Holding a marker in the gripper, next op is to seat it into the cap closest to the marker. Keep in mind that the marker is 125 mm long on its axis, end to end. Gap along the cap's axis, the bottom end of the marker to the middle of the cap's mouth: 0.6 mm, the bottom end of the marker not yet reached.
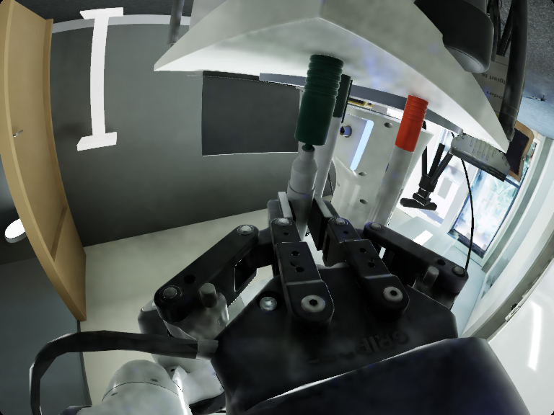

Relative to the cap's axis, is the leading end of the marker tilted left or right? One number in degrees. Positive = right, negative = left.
-2

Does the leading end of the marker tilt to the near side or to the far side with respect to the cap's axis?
near side
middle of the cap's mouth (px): (309, 140)
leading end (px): (309, 141)
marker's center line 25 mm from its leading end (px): (303, 177)
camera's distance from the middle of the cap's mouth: 12.0 cm
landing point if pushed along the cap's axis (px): (309, 140)
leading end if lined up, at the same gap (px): (309, 141)
